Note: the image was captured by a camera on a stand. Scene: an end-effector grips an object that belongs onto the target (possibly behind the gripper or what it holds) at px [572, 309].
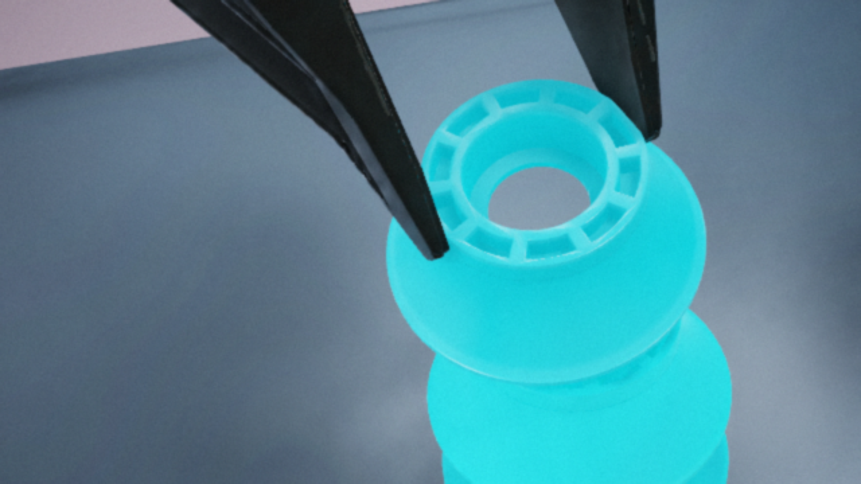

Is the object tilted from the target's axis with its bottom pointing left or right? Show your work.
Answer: Bottom at (544, 243)
20 mm back along its center line: (535, 186)
If it were straight, that would be at (538, 170)
The difference has a component of 3.7 px left
At about 5.38 px/mm, that's 3.7 / 5.38 = 0.7 mm
Its upper end leans asin(0.7 / 20) = 2° that way, so its bottom points right
Answer: Right
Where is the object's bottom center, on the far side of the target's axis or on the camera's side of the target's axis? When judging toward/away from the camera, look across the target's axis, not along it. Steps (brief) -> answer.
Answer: Bottom at (544, 243), target at (572, 309)
Gap along the axis ≈ 7.2 mm
Pushed straight on, it lands at (546, 268)
Its miss has a component of 42.8 px away from the camera
Scale that way ≈ 3.78 px/mm
Offset = 42.8 / 3.78 = 11.3 mm
Answer: Far side
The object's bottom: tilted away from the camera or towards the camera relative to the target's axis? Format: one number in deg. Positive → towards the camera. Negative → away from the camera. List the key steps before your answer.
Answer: If it were straight, the object would be seen about 43° from end-on
It's seen about 33° from end-on
Its upper end leans 43 - 33 = 10° towards the camera, so its bottom points away from the camera
Answer: -10
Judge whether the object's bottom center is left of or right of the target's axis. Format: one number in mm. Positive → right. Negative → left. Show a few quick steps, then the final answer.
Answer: Bottom at (544, 243), target at (572, 309)
Gap along the axis ≈ 7.2 mm
Pushed straight on, it lands at (546, 268)
Its miss has a component of 23.5 px left
Scale that way ≈ 5.06 px/mm
Offset = 23.5 / 5.06 = 4.6 mm
Answer: -4.6
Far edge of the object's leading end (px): (535, 118)
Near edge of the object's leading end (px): (554, 385)
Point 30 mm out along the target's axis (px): (566, 201)
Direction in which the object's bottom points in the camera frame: [0.14, 0.54, 0.83]
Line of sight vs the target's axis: 41°
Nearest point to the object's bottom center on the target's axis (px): (570, 285)
